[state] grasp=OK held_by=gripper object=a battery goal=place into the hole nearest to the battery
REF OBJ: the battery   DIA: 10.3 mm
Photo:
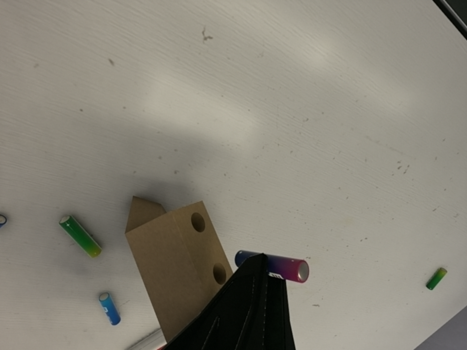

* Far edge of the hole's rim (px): (225, 271)
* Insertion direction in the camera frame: [-0.81, 0.41, 0.43]
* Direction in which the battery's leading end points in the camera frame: [-0.64, 0.13, 0.75]
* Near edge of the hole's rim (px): (213, 275)
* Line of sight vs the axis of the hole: 54°
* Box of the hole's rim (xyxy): [212, 262, 226, 284]
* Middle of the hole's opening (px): (219, 273)
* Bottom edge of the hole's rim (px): (222, 284)
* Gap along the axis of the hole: 20.8 mm
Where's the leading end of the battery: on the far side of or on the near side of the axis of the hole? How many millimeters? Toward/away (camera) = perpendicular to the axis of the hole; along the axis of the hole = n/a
Near side, 6.1 mm
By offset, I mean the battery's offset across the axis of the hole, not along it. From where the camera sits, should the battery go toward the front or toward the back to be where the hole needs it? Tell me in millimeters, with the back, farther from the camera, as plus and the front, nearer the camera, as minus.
+6.1 mm
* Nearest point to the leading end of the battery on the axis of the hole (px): (246, 265)
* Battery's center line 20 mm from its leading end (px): (264, 263)
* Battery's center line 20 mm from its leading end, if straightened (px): (268, 249)
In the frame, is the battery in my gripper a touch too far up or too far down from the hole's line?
up
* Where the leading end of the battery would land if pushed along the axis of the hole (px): (212, 267)
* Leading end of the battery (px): (239, 258)
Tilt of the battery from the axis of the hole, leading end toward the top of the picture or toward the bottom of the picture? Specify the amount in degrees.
Up, 18°
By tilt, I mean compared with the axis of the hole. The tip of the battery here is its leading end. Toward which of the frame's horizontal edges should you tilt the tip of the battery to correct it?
Toward the bottom edge
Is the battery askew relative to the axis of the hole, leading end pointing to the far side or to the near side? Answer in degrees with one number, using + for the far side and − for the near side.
20
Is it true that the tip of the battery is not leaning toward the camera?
Yes
